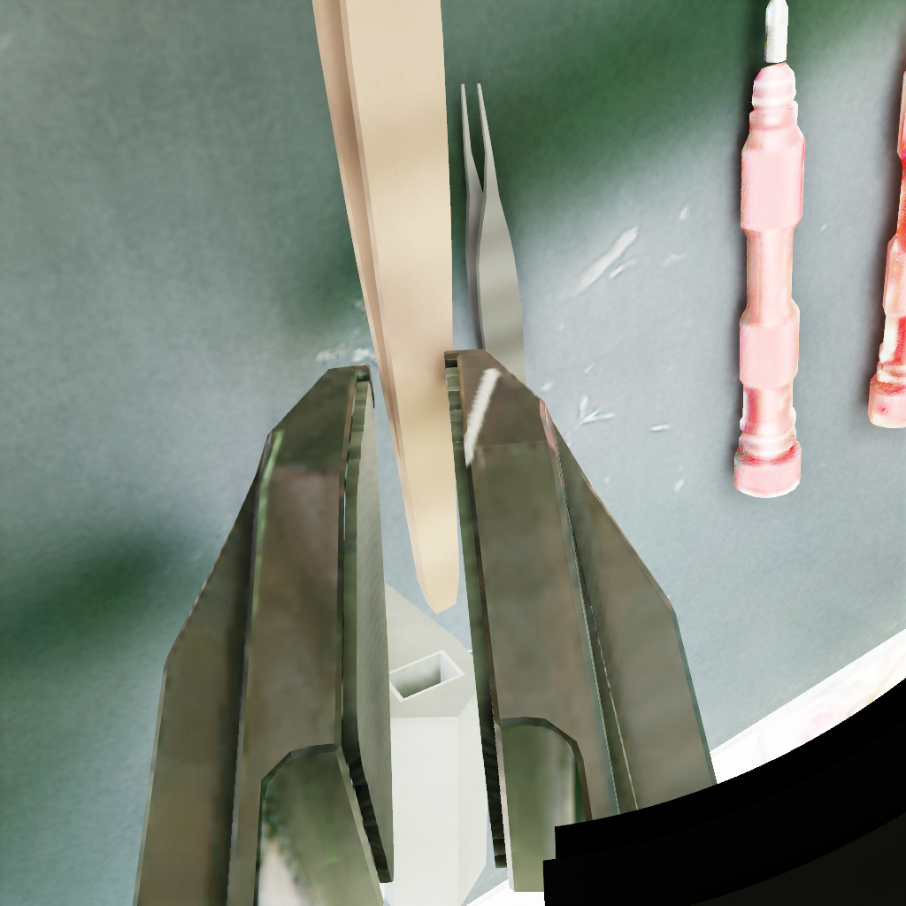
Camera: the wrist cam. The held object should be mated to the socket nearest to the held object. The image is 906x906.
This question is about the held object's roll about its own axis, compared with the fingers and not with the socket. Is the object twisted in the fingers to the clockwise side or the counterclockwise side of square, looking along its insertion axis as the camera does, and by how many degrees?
the counterclockwise side, 29 degrees
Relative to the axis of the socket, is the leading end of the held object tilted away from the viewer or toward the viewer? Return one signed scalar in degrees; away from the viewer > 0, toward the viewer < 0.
11
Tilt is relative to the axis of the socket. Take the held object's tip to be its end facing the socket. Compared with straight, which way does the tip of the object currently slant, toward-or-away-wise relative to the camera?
Away from the camera
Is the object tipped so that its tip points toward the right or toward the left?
Its tip points toward the right.
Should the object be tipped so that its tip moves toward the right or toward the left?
Its tip should move toward the left.
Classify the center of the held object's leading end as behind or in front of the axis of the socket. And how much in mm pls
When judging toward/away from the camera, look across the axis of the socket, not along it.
Behind, 2.6 mm
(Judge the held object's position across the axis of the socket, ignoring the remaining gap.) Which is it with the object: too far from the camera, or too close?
Too far from the camera, 2.6 mm.
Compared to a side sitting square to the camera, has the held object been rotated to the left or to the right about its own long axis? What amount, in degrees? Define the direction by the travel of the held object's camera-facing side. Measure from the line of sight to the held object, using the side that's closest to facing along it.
Right, 27°
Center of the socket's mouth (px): (422, 675)
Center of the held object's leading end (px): (441, 603)
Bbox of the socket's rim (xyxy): [385, 653, 459, 698]
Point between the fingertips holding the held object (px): (415, 380)
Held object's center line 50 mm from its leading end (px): (407, 299)
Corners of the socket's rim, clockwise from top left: (385, 675), (440, 653), (459, 674), (403, 698)
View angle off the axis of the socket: 47°
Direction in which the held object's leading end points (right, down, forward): [0.07, 0.75, 0.66]
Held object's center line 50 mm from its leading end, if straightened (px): (439, 258)
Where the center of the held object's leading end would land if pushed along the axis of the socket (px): (441, 662)
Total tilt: 12°
